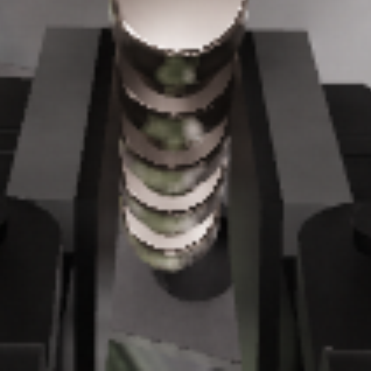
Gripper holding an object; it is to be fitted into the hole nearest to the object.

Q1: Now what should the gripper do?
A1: Swing the object's top 8° left and 7° down in the image, pivoting on its lower end. Shift the object 0.21 cm right. Then guide it straight in.
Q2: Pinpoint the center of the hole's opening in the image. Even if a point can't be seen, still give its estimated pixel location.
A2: (195, 247)
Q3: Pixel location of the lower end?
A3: (168, 238)
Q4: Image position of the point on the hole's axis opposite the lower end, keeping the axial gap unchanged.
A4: (185, 236)
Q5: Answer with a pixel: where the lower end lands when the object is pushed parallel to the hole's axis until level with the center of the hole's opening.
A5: (178, 248)
